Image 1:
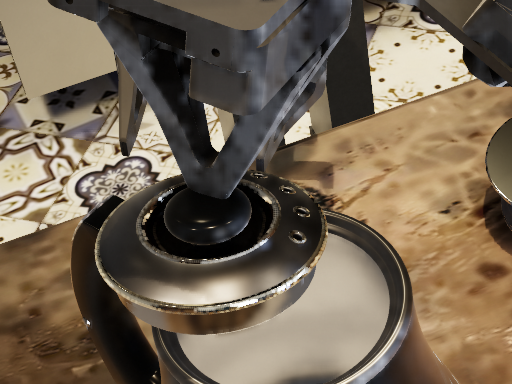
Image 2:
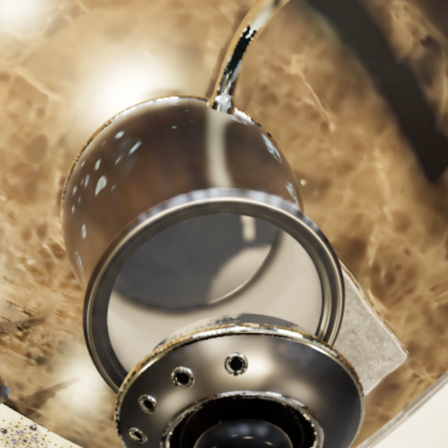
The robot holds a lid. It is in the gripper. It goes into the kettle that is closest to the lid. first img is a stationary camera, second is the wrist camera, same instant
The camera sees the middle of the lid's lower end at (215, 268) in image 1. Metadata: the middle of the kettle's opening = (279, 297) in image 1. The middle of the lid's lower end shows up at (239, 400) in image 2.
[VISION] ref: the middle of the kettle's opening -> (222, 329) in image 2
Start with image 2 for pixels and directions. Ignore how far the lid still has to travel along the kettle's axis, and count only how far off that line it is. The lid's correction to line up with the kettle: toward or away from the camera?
Toward
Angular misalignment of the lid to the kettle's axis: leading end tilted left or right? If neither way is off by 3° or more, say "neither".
right
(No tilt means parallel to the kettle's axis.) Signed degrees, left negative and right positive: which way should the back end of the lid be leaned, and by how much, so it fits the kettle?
+10°
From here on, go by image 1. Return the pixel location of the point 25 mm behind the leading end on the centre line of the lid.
(207, 210)
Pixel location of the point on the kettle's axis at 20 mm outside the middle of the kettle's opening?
(271, 259)
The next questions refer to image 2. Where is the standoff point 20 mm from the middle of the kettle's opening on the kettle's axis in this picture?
(235, 366)
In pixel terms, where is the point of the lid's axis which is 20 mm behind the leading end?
(242, 445)
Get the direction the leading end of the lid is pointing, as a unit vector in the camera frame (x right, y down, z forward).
[-0.01, -0.54, 0.84]
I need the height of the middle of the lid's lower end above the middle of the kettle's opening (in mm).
12.2 mm
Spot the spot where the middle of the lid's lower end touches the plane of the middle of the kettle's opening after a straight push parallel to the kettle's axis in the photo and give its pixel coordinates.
(231, 377)
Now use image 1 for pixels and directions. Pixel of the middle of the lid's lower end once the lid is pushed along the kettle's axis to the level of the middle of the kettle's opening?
(221, 291)
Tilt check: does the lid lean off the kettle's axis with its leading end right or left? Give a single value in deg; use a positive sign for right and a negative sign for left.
-4
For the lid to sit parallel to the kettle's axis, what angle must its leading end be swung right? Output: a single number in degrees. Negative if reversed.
4
